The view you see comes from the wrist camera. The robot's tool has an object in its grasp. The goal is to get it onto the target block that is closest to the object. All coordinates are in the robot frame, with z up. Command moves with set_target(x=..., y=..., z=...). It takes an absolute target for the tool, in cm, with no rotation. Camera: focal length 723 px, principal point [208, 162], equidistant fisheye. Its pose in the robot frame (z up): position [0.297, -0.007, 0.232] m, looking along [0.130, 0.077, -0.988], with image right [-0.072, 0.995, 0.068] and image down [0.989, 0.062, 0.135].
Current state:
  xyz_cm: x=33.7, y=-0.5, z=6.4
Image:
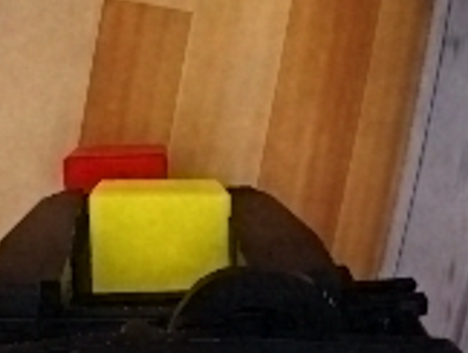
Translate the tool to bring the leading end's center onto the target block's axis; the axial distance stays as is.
set_target(x=33.5, y=-1.7, z=6.4)
